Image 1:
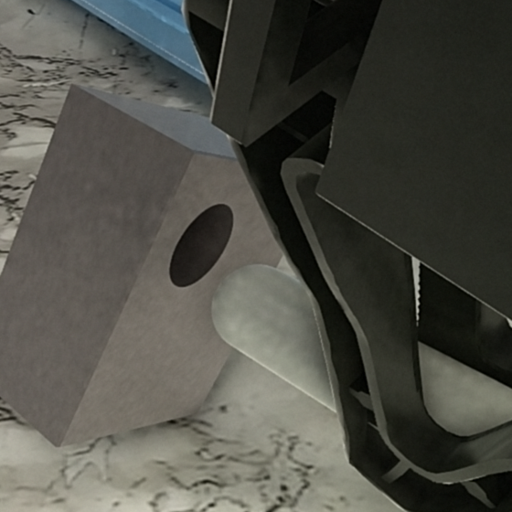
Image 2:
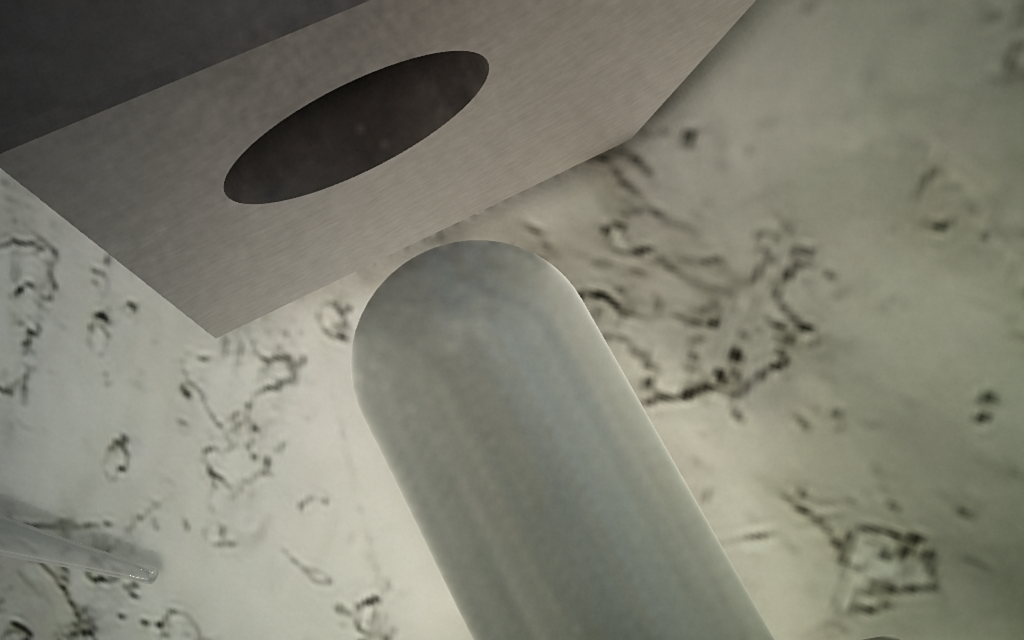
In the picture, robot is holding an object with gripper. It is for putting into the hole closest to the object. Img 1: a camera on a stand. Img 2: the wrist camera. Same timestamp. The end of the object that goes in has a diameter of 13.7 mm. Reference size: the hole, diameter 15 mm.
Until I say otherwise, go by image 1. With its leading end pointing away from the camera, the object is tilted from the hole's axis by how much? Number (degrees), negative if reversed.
1.1
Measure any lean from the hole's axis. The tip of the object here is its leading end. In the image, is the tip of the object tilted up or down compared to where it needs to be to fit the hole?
down
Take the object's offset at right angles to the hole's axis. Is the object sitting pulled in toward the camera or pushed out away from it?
Pushed out away from the camera, 1.6 mm.
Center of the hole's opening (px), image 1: (201, 246)
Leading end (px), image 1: (222, 289)
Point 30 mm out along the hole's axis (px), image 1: (359, 345)
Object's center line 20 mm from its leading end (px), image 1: (328, 350)
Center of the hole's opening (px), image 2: (360, 132)
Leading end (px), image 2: (420, 256)
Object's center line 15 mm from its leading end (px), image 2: (547, 497)
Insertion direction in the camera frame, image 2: [-0.46, -0.88, 0.04]
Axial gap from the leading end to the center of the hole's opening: 6.5 mm
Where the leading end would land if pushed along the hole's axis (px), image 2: (366, 154)
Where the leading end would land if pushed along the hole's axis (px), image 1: (192, 269)
